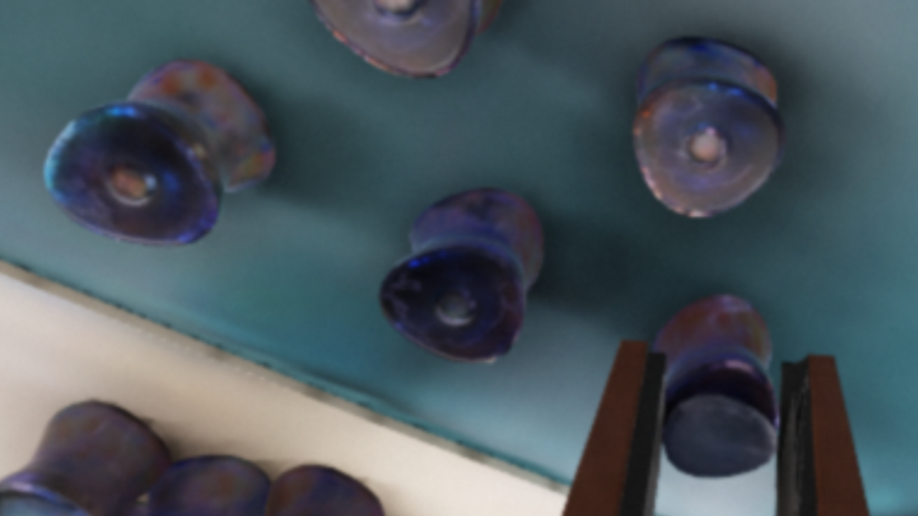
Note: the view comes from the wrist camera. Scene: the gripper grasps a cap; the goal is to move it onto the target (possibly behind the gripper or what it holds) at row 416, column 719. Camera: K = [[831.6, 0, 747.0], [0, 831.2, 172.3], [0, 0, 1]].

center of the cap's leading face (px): [718, 435]
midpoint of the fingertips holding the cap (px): [721, 412]
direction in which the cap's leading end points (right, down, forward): [0.02, -0.50, 0.87]
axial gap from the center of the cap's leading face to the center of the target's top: 4.7 mm
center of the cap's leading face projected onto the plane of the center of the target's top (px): [717, 416]
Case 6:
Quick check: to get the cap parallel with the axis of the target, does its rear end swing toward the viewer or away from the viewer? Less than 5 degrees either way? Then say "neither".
neither
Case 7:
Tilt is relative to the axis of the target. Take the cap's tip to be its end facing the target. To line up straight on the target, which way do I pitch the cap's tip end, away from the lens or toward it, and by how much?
Away from the lens, 3°
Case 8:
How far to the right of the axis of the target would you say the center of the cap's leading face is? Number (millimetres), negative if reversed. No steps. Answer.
-0.4
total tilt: 6 degrees
